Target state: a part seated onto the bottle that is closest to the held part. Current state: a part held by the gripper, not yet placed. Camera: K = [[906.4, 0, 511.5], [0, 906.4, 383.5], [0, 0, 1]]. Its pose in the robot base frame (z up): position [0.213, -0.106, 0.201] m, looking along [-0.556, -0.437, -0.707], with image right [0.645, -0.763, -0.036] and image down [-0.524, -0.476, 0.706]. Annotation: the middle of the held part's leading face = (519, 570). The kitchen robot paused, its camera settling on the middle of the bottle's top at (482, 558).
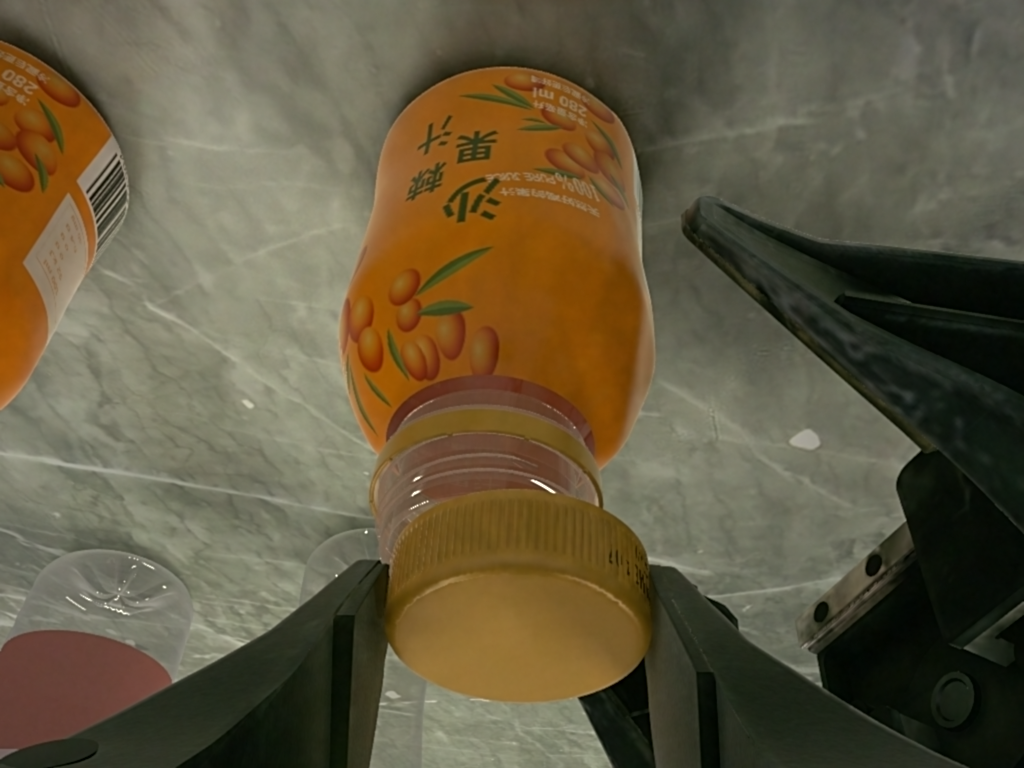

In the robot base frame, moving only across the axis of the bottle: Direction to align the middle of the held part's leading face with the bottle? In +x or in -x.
-x

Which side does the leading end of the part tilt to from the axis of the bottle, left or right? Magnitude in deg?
0 deg
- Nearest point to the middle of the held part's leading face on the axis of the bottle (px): (480, 582)
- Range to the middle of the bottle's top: 15.2 cm

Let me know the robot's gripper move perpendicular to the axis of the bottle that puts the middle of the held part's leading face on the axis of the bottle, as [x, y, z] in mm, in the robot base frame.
[-7.0, 2.3, 0.0]

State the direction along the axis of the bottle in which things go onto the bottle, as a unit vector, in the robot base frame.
[0.00, 0.00, -1.00]
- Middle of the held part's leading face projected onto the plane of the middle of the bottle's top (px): (520, 546)

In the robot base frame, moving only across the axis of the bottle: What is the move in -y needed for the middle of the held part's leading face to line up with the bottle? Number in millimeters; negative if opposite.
-2.3

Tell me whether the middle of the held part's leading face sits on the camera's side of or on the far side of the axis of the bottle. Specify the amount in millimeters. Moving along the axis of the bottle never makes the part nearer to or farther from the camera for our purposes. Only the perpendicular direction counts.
Camera's side, 4.1 mm

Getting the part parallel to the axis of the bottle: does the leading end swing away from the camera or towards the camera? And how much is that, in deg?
Towards, 1 deg
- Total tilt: 1 deg
